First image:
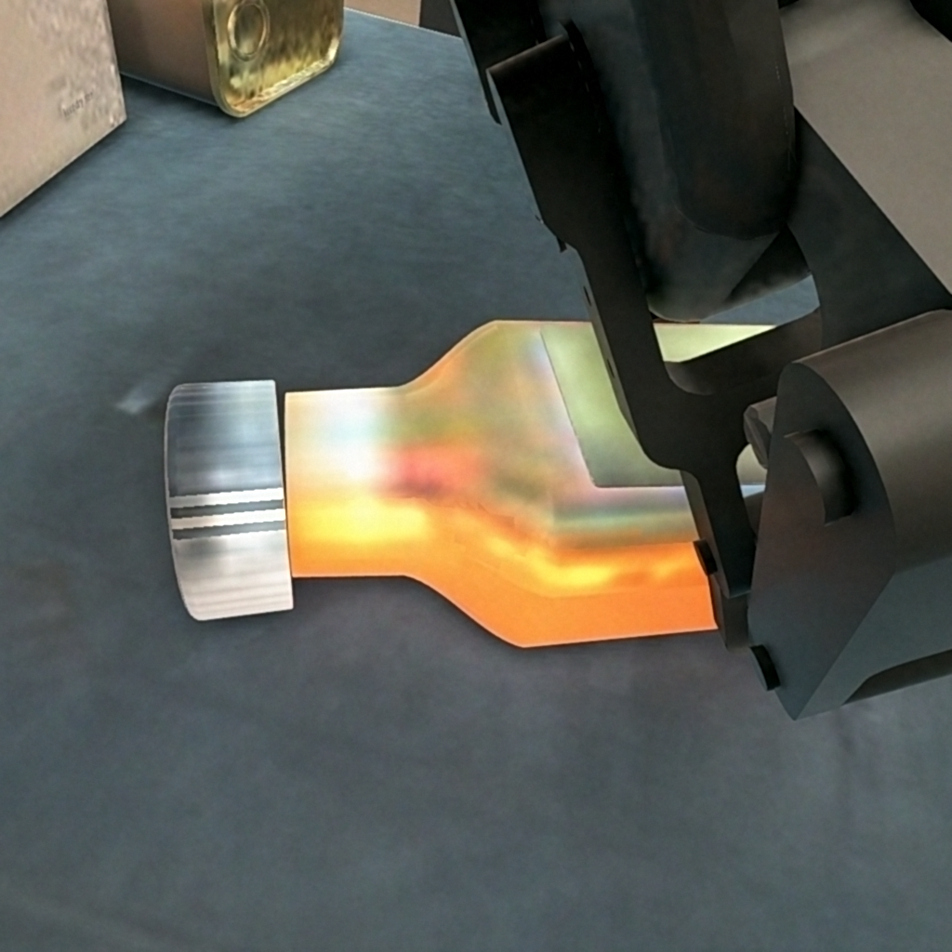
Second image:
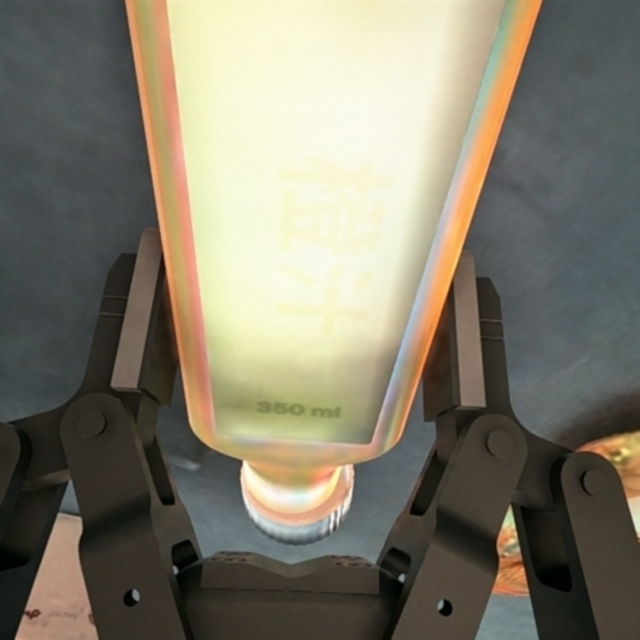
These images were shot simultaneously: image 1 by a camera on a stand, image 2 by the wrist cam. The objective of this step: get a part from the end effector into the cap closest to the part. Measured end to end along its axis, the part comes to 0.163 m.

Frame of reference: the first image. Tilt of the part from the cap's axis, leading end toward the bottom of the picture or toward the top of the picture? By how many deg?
up, 3 deg

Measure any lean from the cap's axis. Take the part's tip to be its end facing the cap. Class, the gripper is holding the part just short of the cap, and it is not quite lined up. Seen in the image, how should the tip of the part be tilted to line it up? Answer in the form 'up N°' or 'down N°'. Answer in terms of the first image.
down 3°

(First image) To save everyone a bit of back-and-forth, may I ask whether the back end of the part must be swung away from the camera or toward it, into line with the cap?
Away

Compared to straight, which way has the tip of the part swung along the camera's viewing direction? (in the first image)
Away from the camera

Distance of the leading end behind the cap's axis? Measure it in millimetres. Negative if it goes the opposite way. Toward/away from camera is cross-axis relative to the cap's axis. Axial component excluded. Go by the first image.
1.0

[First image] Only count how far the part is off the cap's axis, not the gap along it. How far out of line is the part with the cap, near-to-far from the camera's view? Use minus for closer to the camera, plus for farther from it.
+1.0 mm
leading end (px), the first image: [289, 484]
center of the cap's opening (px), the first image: [283, 494]
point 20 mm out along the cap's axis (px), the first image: [394, 484]
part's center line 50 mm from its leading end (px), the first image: [551, 475]
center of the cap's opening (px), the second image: [297, 470]
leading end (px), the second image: [292, 468]
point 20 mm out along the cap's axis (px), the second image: [296, 437]
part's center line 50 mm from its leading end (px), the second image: [300, 373]
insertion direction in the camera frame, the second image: [-0.02, 0.76, 0.65]
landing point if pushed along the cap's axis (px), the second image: [292, 470]
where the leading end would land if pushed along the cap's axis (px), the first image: [282, 485]
